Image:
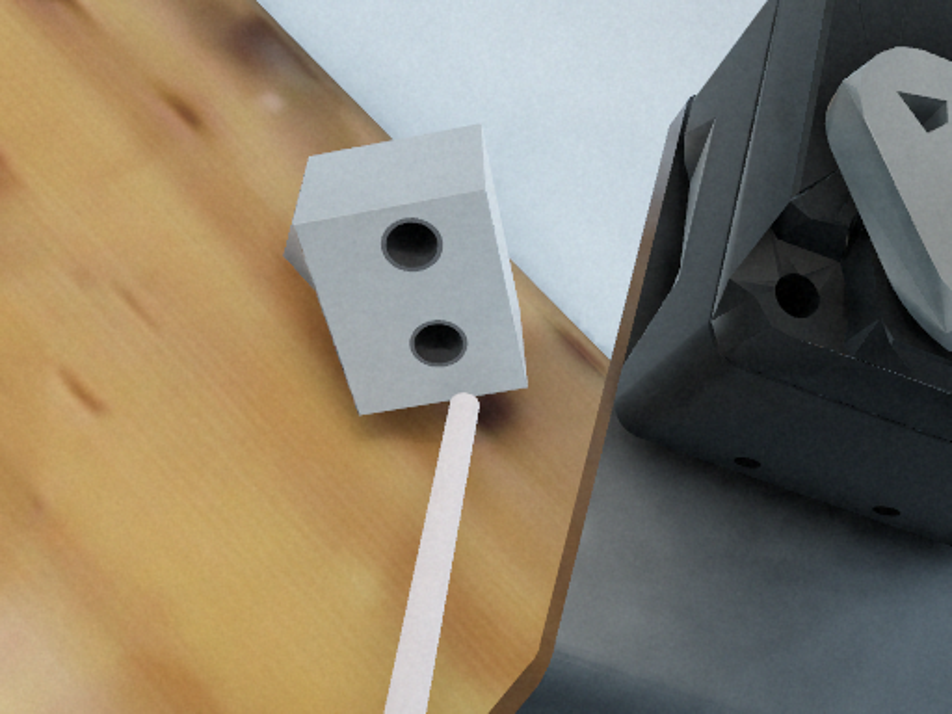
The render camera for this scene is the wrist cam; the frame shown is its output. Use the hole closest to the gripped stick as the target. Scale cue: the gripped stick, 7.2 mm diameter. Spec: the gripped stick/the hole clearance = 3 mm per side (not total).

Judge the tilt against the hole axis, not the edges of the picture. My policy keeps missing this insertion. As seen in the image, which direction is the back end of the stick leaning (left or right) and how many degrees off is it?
Left, 7.6 degrees

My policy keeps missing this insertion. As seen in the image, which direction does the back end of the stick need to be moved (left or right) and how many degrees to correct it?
Right, 7.6 degrees

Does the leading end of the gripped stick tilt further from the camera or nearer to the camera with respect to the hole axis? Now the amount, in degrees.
1.0° further

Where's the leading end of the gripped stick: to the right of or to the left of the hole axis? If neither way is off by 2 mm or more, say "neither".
Right

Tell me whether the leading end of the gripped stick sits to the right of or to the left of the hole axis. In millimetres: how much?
6.8 mm right

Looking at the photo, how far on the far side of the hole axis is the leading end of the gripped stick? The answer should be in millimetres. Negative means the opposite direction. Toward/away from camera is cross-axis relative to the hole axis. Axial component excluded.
-1.7

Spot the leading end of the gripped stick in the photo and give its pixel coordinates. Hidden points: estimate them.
(465, 403)

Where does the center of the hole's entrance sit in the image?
(438, 344)

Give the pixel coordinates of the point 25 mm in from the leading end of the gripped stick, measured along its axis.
(451, 470)

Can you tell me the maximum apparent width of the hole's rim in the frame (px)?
49

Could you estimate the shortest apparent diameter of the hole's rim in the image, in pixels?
39

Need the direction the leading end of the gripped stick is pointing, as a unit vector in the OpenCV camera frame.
[0.11, -0.58, 0.81]

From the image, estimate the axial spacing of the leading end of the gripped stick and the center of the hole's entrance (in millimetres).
27.5

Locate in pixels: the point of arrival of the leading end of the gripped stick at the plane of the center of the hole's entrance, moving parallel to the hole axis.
(463, 338)
